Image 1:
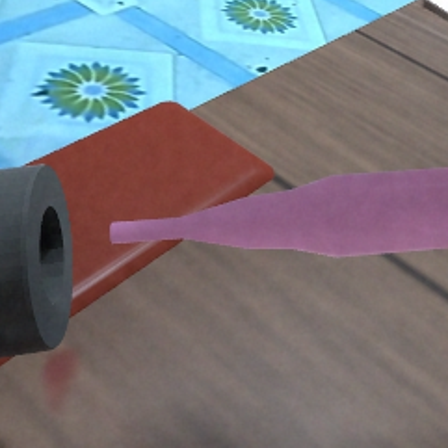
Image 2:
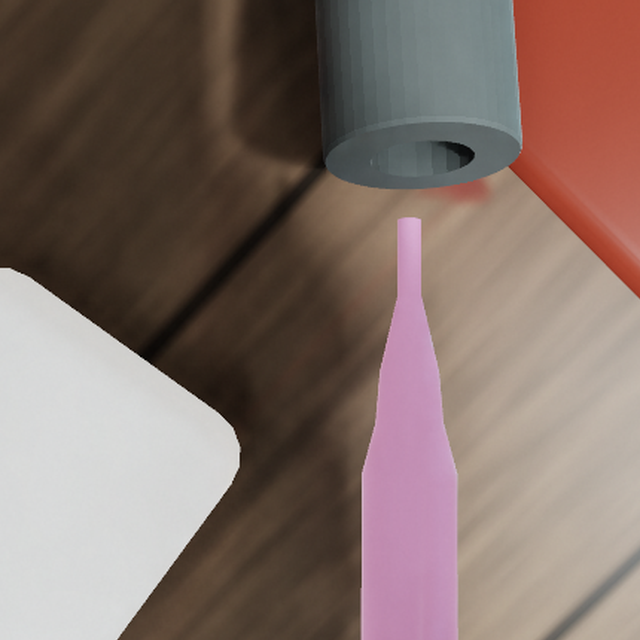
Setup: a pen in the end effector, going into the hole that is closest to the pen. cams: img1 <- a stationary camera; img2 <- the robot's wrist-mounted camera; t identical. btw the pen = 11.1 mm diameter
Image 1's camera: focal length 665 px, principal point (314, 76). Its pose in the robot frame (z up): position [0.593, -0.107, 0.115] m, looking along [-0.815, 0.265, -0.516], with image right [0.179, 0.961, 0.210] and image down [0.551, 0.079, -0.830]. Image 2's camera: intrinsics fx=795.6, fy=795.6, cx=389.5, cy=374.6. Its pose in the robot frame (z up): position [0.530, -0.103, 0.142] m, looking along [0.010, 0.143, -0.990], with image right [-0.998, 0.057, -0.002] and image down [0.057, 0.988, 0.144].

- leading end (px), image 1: (112, 233)
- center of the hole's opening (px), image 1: (52, 253)
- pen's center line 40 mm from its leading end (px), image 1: (404, 210)
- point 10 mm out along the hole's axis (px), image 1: (126, 243)
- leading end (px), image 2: (409, 220)
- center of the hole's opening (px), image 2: (422, 159)
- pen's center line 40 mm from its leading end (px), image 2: (410, 560)
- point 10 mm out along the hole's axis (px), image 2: (427, 238)
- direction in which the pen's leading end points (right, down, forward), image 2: [0.00, -1.00, 0.05]
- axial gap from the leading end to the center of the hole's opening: 8.9 mm
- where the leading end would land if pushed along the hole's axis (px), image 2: (405, 147)
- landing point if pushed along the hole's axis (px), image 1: (42, 242)
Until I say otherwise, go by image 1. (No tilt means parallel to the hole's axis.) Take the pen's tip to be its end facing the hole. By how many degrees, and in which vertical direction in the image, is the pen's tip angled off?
3° up
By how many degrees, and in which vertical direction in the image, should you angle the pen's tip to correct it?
3° down
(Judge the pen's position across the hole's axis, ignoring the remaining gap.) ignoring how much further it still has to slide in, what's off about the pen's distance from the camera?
it's too close
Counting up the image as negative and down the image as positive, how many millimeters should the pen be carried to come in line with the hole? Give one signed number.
+1.7 mm
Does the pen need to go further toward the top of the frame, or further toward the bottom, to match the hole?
Further toward the bottom
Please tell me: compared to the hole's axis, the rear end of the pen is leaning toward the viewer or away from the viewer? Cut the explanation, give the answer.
toward
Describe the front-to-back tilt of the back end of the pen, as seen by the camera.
Leaning toward the camera
